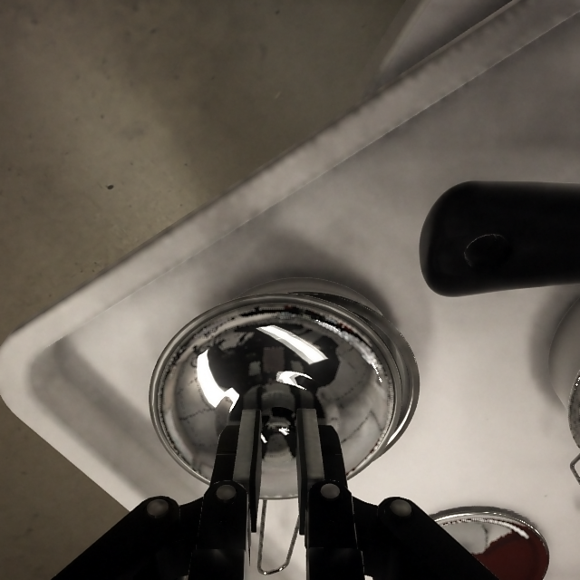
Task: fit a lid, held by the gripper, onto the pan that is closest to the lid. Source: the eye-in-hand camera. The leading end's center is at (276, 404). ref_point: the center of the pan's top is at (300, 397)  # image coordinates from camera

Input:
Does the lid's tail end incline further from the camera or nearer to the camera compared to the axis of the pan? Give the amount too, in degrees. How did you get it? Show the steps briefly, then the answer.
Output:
If it were straight, the lid would be seen about 39° from end-on
It's seen about 37° from end-on
Its tail end leans 39 - 37 = 2° nearer to the camera, so its leading end points further from the camera
Answer: nearer, 2 deg

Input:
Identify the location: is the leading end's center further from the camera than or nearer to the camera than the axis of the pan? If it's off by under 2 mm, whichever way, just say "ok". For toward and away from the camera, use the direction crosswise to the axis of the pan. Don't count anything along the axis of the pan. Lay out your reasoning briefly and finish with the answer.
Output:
Leading end at (276, 404), pan at (300, 397)
Gap along the axis ≈ 15.6 mm
Pushed straight on, it lands at (276, 379)
Its miss has a component of 19.9 px nearer to the camera
Scale that way ≈ 1.96 px/mm
Offset = 19.9 / 1.96 = 10.2 mm
Answer: nearer

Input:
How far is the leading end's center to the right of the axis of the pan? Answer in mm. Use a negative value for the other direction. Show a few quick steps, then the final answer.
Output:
Leading end at (276, 404), pan at (300, 397)
Gap along the axis ≈ 15.6 mm
Pushed straight on, it lands at (276, 379)
Its miss has a component of 23.5 px to the left
Scale that way ≈ 2.45 px/mm
Offset = 23.5 / 2.45 = 9.6 mm
Answer: -9.6
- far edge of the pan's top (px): (303, 484)
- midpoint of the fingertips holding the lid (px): (278, 432)
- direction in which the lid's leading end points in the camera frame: [-0.04, -0.44, 0.90]
